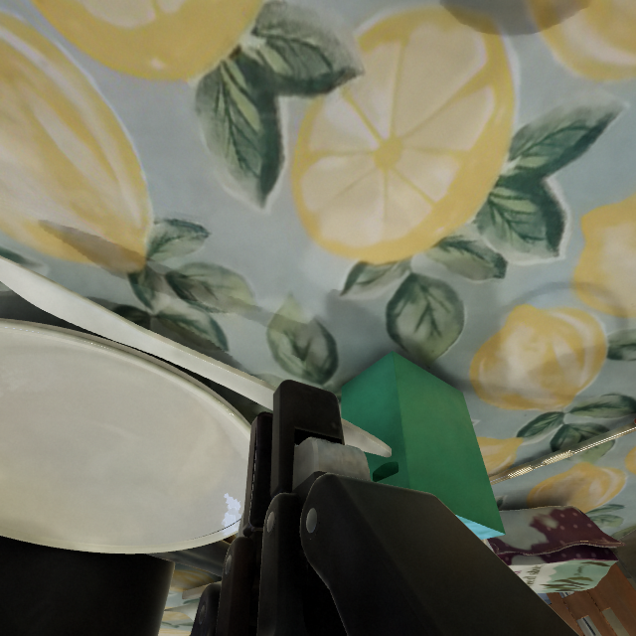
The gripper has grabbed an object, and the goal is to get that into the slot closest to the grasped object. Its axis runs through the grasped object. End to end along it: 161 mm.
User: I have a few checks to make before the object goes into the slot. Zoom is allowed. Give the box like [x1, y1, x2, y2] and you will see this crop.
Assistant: [340, 380, 470, 510]
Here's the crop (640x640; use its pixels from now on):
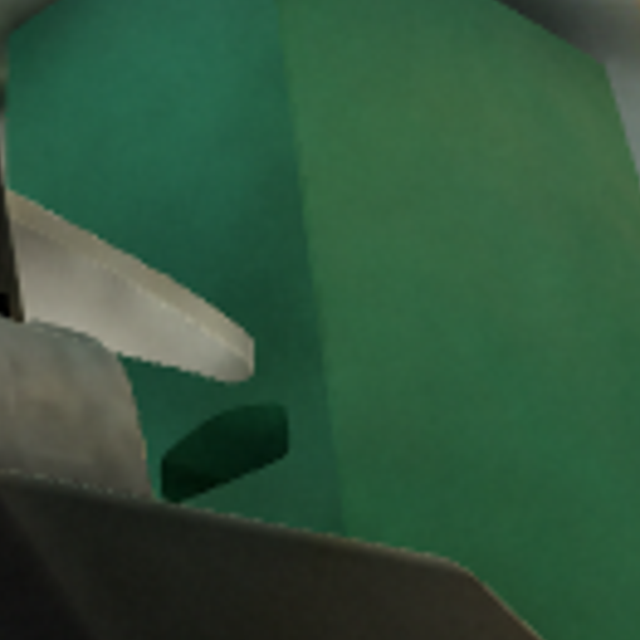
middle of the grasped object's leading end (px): (247, 363)
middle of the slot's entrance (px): (222, 448)
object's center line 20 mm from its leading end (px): (23, 256)
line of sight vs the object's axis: 61°
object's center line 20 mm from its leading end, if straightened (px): (47, 274)
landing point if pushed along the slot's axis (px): (297, 385)
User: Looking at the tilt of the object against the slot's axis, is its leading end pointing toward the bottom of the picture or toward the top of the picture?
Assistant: down
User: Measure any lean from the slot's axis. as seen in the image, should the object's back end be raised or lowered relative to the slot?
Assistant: it should be lowered.
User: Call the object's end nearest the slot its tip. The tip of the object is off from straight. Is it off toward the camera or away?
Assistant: toward
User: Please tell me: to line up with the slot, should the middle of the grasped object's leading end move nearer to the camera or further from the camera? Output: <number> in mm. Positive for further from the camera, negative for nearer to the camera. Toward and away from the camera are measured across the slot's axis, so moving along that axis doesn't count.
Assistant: 6
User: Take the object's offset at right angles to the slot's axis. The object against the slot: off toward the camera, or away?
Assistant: toward the camera
